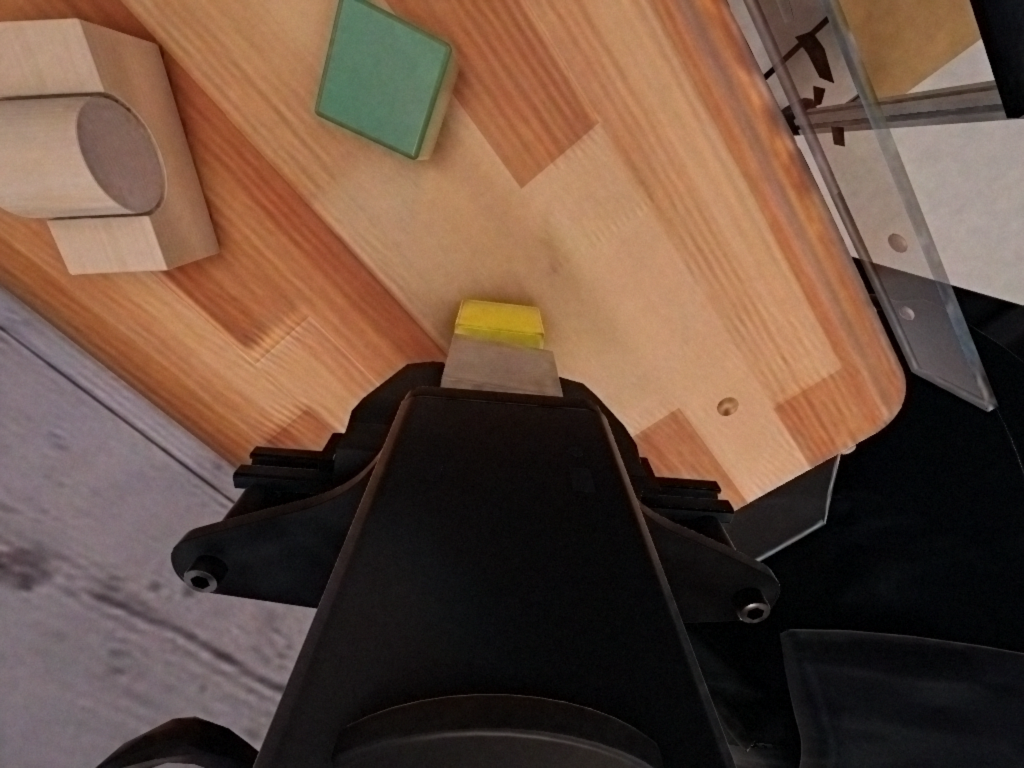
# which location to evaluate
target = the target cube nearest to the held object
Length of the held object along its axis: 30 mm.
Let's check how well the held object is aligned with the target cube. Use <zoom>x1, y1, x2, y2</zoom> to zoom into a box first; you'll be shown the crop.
<zoom>390, 260, 590, 460</zoom>
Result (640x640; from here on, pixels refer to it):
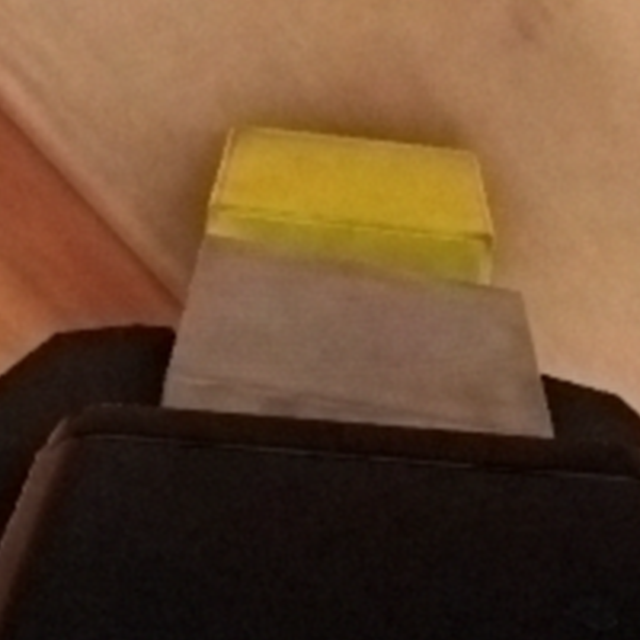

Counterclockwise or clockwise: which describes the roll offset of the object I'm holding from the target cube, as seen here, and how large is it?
Clockwise, 4.7°.

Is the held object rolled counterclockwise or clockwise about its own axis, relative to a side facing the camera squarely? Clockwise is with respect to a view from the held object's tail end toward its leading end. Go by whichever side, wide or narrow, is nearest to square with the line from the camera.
clockwise

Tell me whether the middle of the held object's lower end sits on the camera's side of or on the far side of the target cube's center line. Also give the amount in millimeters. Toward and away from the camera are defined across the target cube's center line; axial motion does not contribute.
0.4 mm to the camera's side

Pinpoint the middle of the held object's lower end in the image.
(336, 396)

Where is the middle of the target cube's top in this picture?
(338, 350)

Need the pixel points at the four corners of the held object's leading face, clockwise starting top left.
(205, 228), (523, 288), (454, 547), (162, 498)

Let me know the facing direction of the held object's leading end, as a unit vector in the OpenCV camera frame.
[-0.01, -0.46, 0.89]

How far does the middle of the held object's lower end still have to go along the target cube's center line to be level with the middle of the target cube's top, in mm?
11.7 mm

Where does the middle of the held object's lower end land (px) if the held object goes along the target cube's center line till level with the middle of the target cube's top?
(338, 347)

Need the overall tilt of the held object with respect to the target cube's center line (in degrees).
1.4
